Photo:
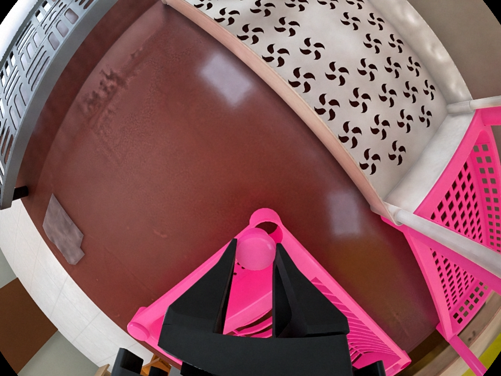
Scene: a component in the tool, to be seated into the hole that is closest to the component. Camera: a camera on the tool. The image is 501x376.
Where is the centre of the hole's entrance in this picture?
(267, 235)
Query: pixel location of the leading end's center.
(255, 240)
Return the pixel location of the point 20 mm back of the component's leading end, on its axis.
(255, 254)
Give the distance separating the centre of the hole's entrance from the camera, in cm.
15.9 cm
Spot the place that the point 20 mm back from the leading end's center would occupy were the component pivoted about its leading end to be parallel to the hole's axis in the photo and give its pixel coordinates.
(255, 252)
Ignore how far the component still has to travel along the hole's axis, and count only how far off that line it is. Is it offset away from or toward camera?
Away
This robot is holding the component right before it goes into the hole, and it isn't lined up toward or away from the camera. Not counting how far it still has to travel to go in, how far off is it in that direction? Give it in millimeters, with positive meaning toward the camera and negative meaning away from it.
-2.2 mm
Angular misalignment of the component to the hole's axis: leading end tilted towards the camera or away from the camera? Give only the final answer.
towards
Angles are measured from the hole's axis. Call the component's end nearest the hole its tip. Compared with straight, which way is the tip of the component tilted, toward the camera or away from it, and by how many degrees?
Toward the camera, 5°
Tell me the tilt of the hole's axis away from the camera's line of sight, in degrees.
23°
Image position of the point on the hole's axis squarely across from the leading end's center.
(267, 236)
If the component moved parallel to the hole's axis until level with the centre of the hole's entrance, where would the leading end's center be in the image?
(255, 239)
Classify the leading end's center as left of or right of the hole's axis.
left
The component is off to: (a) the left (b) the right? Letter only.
a
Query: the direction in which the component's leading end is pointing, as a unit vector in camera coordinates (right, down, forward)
[0.00, -0.25, 0.97]
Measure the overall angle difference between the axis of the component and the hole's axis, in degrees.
5°
